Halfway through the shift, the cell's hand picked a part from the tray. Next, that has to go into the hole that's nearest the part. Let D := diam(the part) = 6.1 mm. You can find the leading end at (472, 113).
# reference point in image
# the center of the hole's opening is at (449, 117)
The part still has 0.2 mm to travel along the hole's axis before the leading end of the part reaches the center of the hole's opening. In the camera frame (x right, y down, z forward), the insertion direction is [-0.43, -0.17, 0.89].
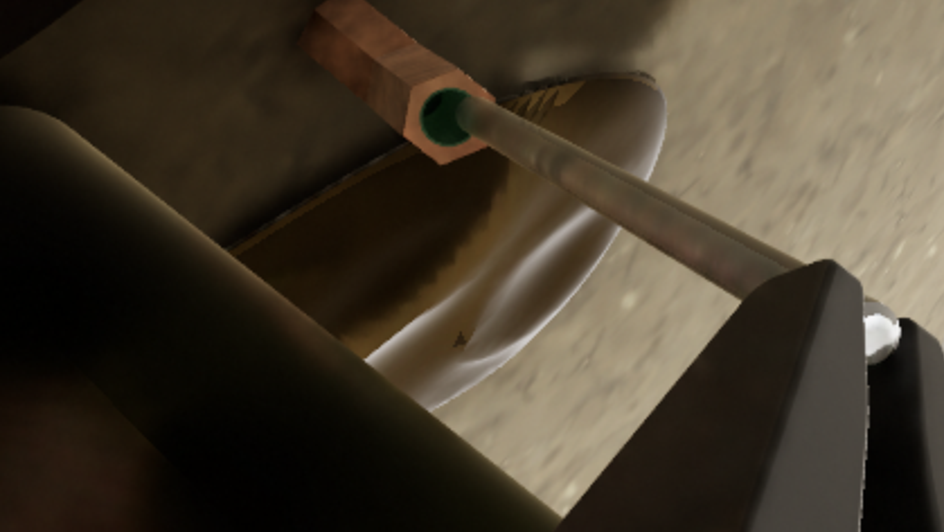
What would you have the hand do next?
Move the part 3.7 mm left. Then push it straight in.
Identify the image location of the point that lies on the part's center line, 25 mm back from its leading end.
(514, 137)
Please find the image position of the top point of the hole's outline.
(448, 90)
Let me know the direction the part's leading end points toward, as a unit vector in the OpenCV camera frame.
[-0.44, -0.15, 0.89]
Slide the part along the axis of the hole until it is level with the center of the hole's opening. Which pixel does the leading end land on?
(472, 113)
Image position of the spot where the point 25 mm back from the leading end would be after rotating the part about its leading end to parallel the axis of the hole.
(512, 141)
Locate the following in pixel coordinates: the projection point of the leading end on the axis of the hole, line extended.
(450, 117)
